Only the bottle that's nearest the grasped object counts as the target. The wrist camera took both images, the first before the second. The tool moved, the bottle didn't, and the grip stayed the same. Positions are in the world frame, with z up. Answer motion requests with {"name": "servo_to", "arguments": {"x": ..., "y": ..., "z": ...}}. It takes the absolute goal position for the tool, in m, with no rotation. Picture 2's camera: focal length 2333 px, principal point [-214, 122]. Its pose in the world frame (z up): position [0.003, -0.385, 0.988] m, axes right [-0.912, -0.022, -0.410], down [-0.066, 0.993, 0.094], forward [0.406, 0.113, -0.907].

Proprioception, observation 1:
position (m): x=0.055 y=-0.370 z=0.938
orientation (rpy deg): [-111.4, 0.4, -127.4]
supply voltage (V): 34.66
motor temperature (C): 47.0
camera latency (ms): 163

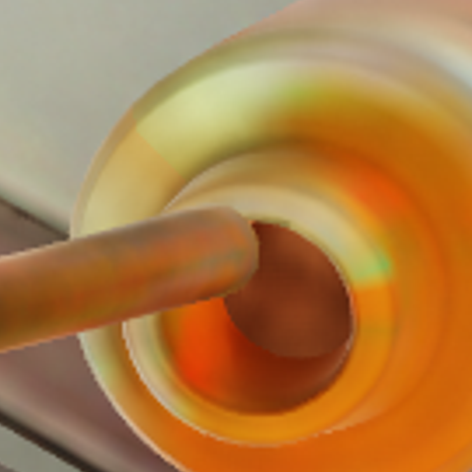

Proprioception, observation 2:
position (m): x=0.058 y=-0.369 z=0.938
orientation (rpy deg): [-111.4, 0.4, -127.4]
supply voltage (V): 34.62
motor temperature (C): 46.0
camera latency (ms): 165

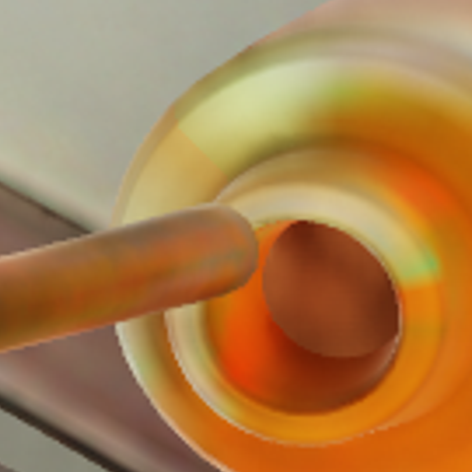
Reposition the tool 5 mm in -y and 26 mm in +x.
{"name": "servo_to", "arguments": {"x": 0.084, "y": -0.374, "z": 0.938}}
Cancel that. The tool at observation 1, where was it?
x=0.055 y=-0.370 z=0.938
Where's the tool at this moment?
x=0.058 y=-0.369 z=0.938
